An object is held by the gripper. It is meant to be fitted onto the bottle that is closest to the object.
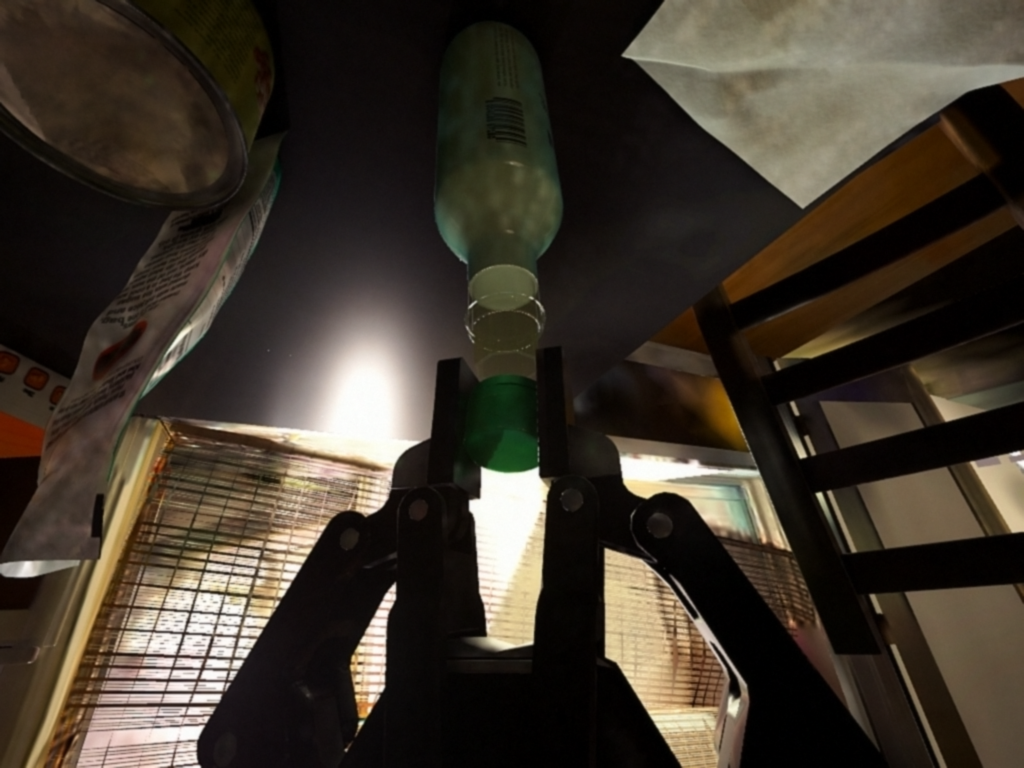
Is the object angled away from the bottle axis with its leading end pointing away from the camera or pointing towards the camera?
away

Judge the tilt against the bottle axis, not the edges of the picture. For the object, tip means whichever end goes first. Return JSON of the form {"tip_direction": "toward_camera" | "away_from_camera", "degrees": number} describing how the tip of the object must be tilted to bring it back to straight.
{"tip_direction": "toward_camera", "degrees": 13}

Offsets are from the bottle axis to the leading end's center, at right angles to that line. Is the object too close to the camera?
No.

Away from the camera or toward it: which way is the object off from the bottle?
away

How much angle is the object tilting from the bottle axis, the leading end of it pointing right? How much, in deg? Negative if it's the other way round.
6

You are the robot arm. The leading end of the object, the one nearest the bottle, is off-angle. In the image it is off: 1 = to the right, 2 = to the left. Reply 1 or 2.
1
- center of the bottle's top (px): x=508, y=368
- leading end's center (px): x=510, y=401
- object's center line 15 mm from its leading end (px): x=507, y=442
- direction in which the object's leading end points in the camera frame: [0.05, -0.75, 0.65]
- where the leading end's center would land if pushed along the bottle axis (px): x=509, y=378
